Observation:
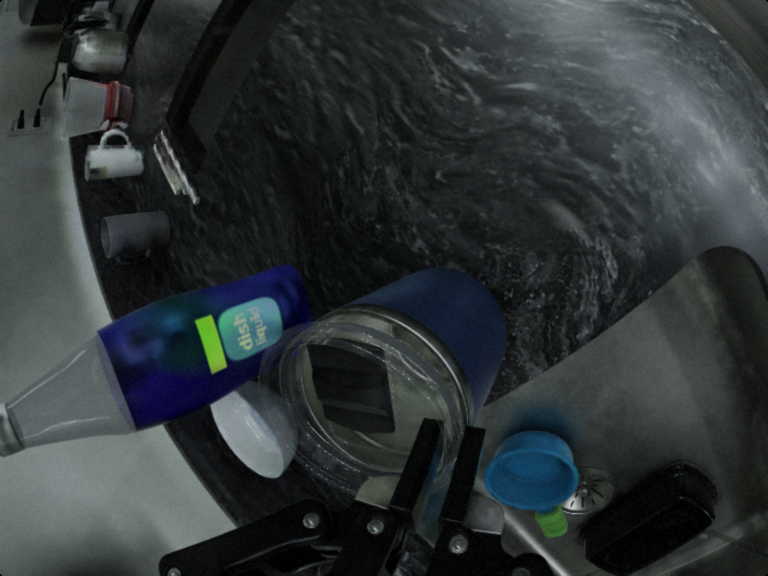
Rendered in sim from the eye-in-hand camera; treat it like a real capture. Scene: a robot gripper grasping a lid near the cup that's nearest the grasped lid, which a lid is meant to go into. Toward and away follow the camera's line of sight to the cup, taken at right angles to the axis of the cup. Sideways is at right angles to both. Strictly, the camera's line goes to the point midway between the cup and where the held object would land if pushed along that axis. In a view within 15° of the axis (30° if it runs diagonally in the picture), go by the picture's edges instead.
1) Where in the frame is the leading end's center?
x=365, y=406
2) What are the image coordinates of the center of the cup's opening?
x=370, y=404
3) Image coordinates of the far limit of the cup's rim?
x=331, y=440
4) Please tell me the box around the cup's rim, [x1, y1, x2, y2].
[299, 316, 461, 474]
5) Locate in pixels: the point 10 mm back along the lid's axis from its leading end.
x=354, y=420
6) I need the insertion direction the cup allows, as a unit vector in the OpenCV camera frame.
[0.48, -0.23, 0.85]
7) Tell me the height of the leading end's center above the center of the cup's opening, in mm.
6.8
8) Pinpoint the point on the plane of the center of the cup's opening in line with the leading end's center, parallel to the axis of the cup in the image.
x=373, y=398
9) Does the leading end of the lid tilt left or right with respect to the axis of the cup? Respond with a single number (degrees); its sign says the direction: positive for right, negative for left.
-8
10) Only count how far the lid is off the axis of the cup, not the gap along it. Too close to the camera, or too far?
Too close.
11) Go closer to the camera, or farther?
Farther.
